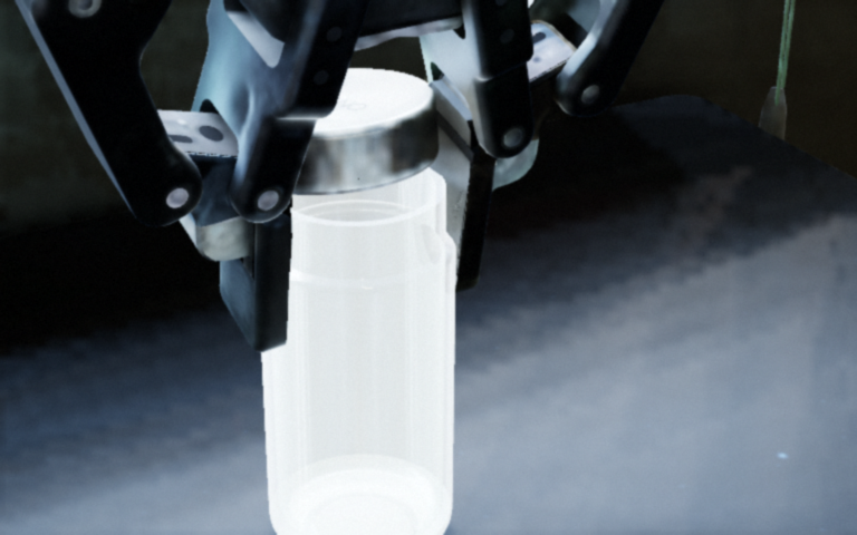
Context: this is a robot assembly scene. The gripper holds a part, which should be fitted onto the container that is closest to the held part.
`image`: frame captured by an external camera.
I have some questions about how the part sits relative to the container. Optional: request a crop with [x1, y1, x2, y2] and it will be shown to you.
[120, 0, 540, 420]
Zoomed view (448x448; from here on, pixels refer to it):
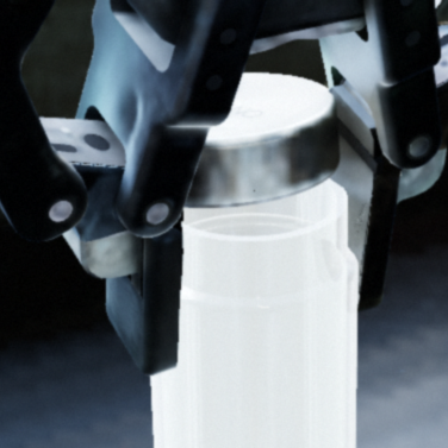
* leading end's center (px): (230, 169)
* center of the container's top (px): (251, 198)
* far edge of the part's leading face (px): (230, 134)
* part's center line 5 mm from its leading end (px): (227, 145)
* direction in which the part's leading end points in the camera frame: [0.06, 0.92, 0.40]
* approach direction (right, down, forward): [-0.01, 0.89, 0.46]
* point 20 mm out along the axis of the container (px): (250, 104)
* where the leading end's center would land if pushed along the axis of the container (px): (230, 188)

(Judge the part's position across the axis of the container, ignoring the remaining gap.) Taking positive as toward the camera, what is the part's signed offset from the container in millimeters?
-5.0 mm

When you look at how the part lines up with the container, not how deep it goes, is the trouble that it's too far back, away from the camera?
Yes

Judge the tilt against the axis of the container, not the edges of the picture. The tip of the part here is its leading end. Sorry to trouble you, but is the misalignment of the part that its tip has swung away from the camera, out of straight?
No

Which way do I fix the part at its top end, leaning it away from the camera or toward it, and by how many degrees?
Toward the camera, 4.2°

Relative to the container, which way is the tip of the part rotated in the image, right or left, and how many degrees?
Right, 4.3 degrees

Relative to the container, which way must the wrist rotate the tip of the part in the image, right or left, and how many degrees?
Left, 4.3 degrees
